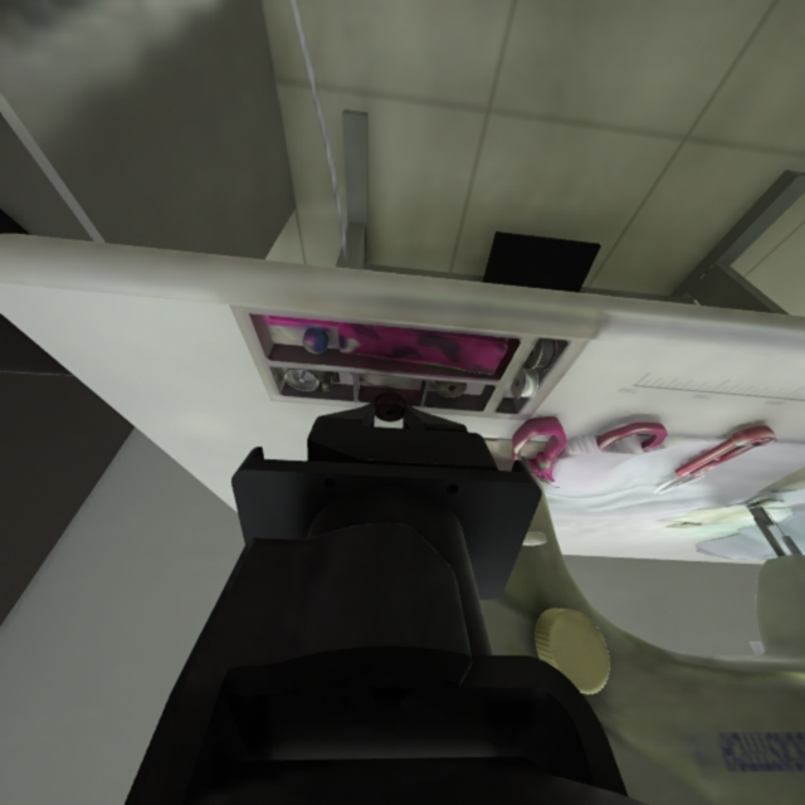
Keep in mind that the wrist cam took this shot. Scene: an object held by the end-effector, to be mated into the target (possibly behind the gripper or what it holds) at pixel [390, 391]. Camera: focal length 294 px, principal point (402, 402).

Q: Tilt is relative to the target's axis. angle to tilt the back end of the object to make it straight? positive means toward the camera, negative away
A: -6°
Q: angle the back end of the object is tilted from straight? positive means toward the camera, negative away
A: +6°
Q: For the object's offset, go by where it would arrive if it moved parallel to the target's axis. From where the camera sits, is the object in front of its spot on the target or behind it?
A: behind
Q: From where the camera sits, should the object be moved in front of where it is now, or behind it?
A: in front
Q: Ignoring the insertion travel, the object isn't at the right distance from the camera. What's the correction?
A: Bring it closer to the camera.
